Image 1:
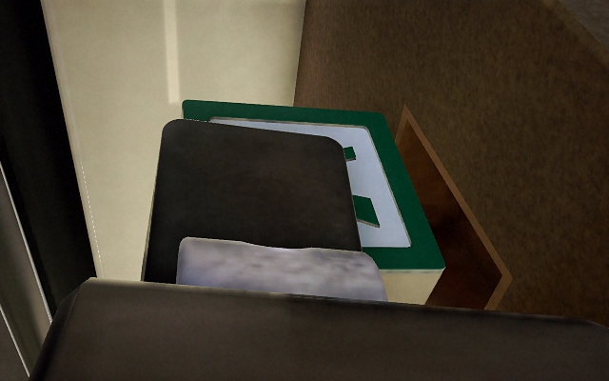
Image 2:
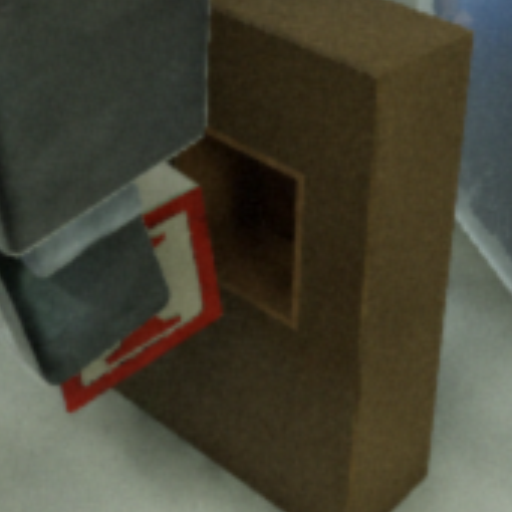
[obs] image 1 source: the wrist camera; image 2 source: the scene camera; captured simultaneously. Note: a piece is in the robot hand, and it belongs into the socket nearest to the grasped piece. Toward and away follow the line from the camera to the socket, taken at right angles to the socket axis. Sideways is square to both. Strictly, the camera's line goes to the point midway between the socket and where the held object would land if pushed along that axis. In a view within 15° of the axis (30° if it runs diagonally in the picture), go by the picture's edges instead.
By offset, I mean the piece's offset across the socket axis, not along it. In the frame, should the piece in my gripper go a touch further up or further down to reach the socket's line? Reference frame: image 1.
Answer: down
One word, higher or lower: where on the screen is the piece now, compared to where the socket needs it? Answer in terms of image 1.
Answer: higher
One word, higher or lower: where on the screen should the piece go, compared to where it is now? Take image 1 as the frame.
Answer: lower
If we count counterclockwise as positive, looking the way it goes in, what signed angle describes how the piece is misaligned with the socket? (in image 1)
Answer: 2°
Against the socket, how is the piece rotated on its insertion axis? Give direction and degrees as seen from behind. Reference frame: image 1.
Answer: Anticlockwise 2°
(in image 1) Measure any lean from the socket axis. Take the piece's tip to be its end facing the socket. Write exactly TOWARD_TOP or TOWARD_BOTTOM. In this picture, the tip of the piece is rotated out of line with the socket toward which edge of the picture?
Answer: TOWARD_BOTTOM
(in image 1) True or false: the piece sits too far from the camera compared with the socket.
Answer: False
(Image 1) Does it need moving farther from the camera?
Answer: Yes.
